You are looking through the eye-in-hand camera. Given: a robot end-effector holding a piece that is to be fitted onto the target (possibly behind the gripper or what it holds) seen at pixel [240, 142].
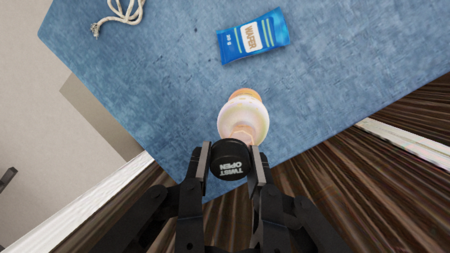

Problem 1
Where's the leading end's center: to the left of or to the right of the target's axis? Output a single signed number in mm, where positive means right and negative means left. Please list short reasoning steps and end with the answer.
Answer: Leading end at (229, 152), target at (240, 142)
Gap along the axis ≈ 25.2 mm
Pushed straight on, it lands at (232, 140)
Its miss has a component of 8.0 px left
Scale that way ≈ 1.01 px/mm
Offset = 8.0 / 1.01 = 7.9 mm
Final answer: -7.9

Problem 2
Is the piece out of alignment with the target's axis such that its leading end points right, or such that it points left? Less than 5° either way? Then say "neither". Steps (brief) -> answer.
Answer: Leading end at (229, 152)
10 mm back along its center line: (229, 162)
If it were straight, that would be at (227, 158)
The difference has a component of 2.3 px right
At about 1.28 px/mm, that's 2.3 / 1.28 = 1.8 mm
Its rear end leans asin(1.8 / 10) = 10° that way, so its leading end points left
Final answer: left

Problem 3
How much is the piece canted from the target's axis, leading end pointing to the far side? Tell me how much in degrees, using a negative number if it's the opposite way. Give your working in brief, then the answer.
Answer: If it were straight, the piece would be seen about 29° from end-on
It's seen about 46° from end-on
Its rear end leans 46 - 29 = 17° to the far side, so its leading end points to the near side
Final answer: -17

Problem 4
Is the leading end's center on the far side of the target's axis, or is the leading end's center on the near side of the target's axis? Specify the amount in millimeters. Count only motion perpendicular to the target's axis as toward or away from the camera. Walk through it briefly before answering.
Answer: Leading end at (229, 152), target at (240, 142)
Gap along the axis ≈ 25.2 mm
Pushed straight on, it lands at (232, 140)
Its miss has a component of 0.6 px to the near side
Scale that way ≈ 0.92 px/mm
Offset = 0.6 / 0.92 = 0.7 mm
Final answer: near side, 0.7 mm
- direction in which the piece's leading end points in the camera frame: [0.02, -0.60, 0.80]
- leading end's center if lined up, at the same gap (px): (238, 155)
